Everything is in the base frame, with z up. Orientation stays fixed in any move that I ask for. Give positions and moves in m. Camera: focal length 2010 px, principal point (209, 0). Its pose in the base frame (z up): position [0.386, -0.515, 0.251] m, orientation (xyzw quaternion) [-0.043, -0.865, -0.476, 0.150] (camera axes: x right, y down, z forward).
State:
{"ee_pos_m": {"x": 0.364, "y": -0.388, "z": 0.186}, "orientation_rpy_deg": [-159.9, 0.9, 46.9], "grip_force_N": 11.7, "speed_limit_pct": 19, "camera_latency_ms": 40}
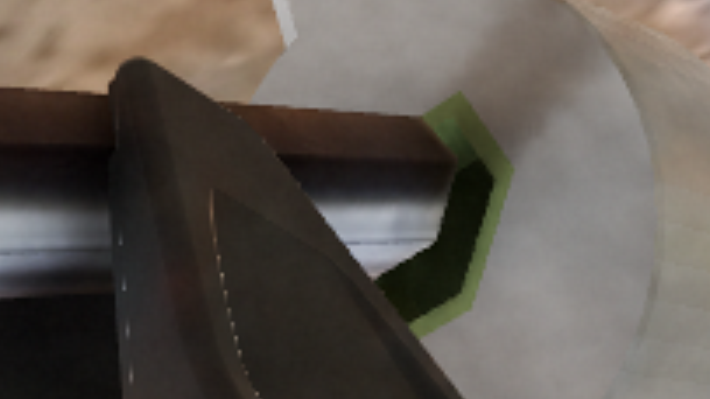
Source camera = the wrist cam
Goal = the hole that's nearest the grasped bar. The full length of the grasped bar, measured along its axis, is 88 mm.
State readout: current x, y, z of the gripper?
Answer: {"x": 0.364, "y": -0.388, "z": 0.186}
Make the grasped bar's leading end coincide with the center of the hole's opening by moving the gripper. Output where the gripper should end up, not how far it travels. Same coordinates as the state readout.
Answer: {"x": 0.363, "y": -0.385, "z": 0.188}
